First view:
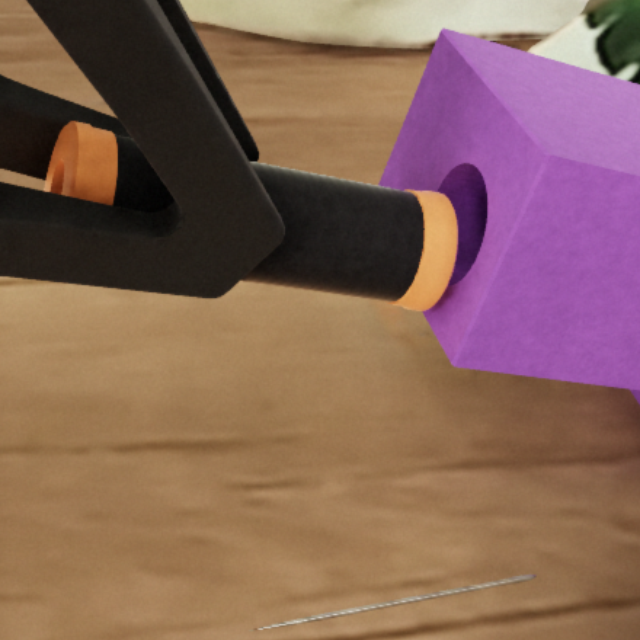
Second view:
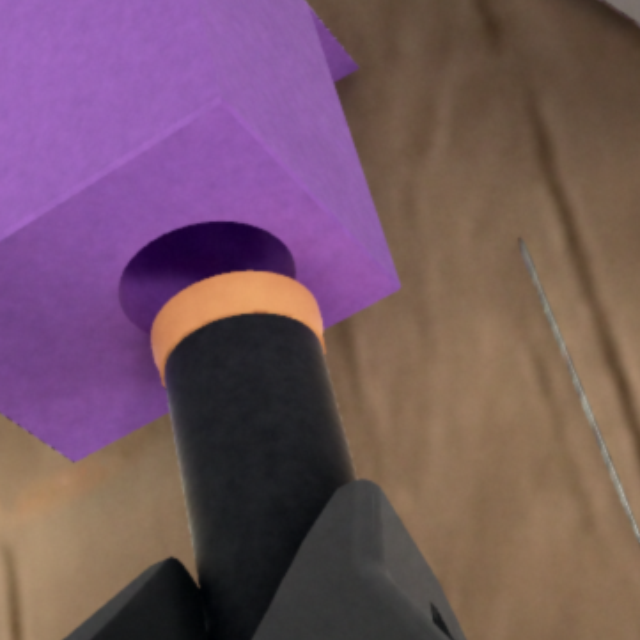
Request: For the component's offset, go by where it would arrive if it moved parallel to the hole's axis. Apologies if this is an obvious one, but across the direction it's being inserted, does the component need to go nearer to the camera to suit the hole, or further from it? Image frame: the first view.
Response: nearer
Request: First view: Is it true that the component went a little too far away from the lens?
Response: Yes
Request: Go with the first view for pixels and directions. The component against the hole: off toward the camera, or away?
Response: away
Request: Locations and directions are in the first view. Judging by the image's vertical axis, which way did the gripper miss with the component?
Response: Down
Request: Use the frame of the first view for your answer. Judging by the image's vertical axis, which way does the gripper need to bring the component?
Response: Up
